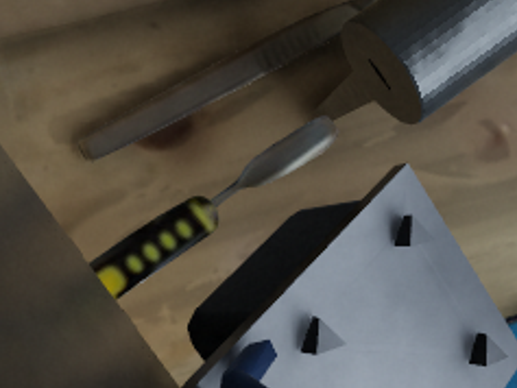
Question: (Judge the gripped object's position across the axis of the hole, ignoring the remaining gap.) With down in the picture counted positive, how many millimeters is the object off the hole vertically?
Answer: 3 mm

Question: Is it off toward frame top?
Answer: No

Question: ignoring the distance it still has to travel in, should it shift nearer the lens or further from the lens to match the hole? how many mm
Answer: nearer the lens, 4 mm

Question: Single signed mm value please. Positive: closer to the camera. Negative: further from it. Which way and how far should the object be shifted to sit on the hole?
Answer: 4

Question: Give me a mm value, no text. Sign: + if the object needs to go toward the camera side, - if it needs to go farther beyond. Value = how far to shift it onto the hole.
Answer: 4
